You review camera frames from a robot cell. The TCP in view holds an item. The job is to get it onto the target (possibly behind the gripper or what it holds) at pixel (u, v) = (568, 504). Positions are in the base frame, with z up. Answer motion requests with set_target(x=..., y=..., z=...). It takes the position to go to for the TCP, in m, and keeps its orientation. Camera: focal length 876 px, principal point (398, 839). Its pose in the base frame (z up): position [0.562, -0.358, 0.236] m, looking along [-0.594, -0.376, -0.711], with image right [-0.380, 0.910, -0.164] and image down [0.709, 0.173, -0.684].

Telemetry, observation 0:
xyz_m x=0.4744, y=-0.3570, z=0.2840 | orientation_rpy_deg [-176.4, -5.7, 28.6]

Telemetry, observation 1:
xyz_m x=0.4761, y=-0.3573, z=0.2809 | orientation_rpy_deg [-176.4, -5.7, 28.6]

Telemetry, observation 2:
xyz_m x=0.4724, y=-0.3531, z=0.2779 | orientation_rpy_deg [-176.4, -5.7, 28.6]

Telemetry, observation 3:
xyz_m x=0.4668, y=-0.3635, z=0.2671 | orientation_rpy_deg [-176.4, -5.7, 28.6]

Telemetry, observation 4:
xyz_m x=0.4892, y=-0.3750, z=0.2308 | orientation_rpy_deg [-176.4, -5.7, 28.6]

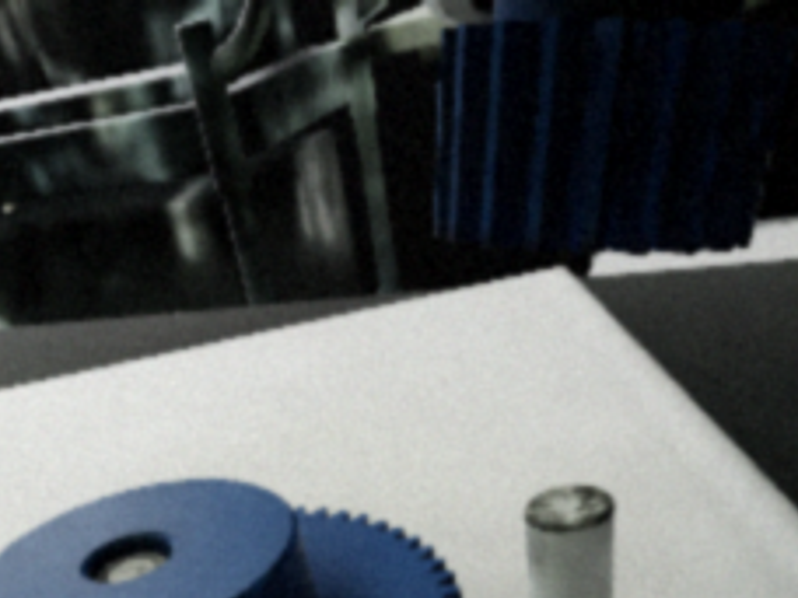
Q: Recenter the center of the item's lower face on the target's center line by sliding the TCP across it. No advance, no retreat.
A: set_target(x=0.4905, y=-0.3766, z=0.2308)
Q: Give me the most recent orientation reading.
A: [-176.4, -5.7, 28.6]
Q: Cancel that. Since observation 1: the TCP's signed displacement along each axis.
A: x=0.0131, y=-0.0177, z=-0.0501
